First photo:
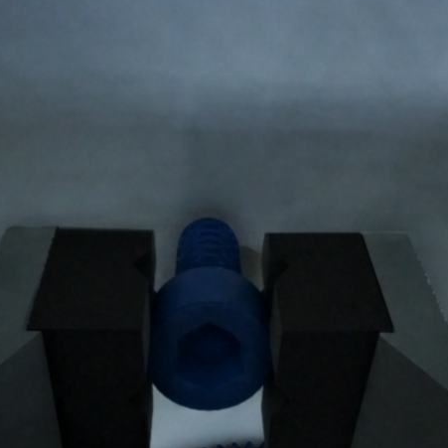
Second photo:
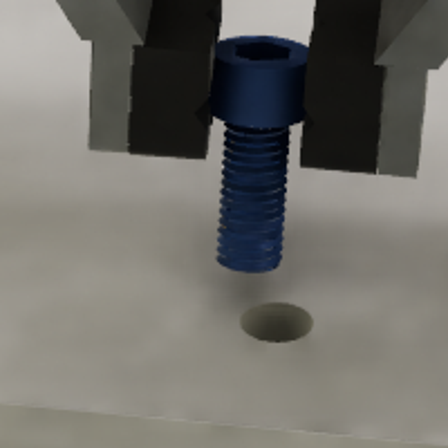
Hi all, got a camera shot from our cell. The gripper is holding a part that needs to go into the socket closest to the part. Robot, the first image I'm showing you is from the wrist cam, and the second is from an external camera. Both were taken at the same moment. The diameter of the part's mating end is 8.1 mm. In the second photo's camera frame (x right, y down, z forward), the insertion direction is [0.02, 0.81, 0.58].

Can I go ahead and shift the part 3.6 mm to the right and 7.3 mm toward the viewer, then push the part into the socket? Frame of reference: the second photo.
No. Swing the part's rear end 11° toward the viewer, pivoting on its leading end. Then make that move, and slide it straight in.
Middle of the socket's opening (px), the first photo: (236, 271)
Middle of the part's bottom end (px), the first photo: (208, 246)
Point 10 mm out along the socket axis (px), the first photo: (237, 316)
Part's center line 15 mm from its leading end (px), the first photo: (208, 297)
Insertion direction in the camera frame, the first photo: [-0.01, -0.58, 0.81]
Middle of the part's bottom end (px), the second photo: (248, 262)
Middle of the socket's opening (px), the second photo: (276, 321)
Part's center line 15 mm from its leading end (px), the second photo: (256, 148)
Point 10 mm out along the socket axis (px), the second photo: (278, 252)
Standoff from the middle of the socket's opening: 3.9 mm
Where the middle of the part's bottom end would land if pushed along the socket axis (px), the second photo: (248, 288)
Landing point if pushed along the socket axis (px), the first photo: (208, 230)
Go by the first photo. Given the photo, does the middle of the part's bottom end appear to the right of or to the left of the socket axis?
Left
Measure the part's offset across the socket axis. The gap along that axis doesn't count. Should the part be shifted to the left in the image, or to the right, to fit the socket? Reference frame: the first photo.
It should be shifted to the right.
